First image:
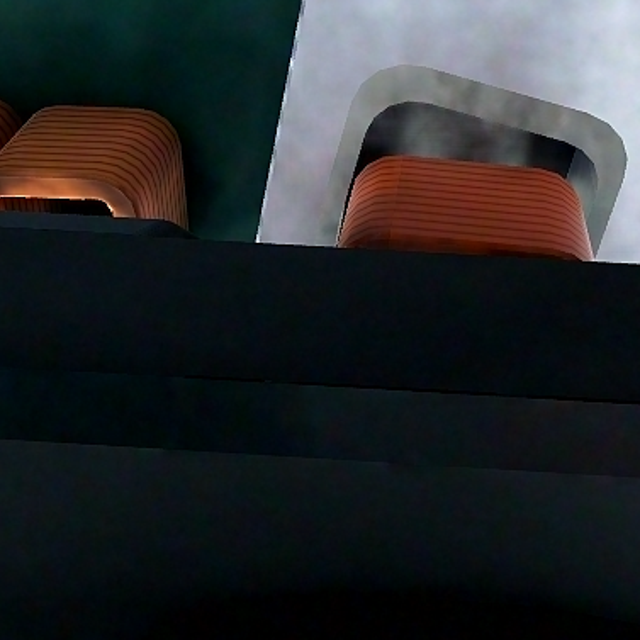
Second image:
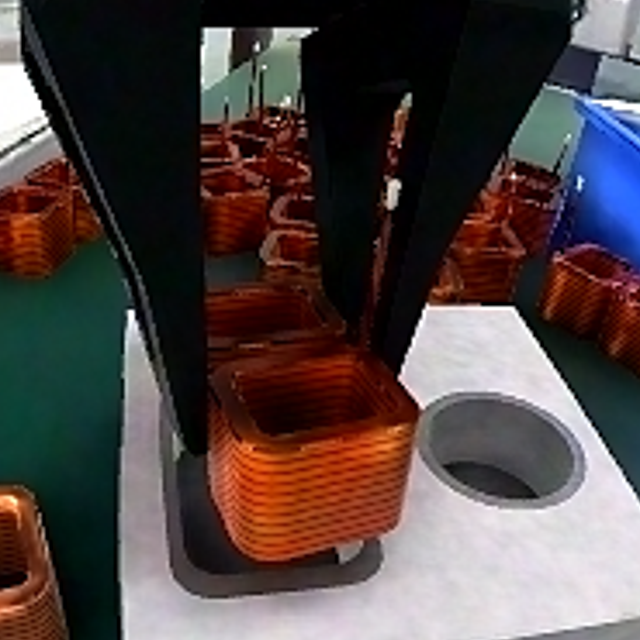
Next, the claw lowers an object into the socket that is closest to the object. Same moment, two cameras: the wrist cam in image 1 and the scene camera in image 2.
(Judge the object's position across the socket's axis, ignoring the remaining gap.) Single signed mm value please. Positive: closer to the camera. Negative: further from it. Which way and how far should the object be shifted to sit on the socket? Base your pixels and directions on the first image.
4.0
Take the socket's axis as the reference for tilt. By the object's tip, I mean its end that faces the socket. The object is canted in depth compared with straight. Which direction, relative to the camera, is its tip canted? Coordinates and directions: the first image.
Away from the camera
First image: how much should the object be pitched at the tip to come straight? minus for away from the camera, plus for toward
+4°
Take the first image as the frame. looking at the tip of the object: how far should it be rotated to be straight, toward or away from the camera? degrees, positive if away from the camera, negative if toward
-4°
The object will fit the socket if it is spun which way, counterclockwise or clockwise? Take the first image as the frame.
clockwise
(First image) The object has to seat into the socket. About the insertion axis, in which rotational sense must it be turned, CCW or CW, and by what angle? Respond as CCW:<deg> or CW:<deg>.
CW:11
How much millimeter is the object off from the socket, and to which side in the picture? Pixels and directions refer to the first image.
2.3 mm to the right
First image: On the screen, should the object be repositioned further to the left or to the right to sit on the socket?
It should be repositioned further to the left.
